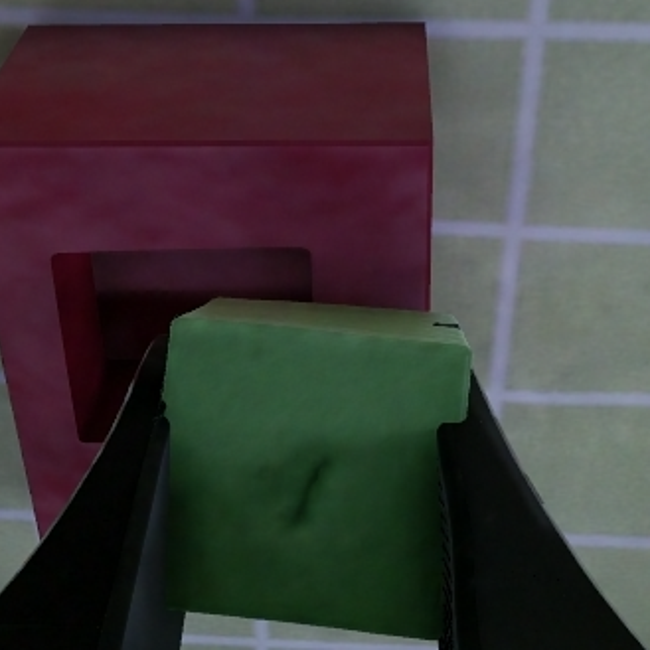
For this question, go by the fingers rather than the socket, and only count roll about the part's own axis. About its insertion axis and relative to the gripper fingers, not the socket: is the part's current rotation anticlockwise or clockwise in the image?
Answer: clockwise
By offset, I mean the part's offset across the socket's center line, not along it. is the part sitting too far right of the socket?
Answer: yes
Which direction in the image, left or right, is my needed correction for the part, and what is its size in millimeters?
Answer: Left, 20.9 mm
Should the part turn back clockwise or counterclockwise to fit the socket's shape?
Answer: counterclockwise
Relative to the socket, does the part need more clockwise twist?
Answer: No.
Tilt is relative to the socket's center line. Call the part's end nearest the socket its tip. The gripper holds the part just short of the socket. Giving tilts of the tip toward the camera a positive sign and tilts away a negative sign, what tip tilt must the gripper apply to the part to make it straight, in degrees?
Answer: +34°
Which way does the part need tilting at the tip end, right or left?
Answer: Left
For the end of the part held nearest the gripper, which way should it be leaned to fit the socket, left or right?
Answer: right
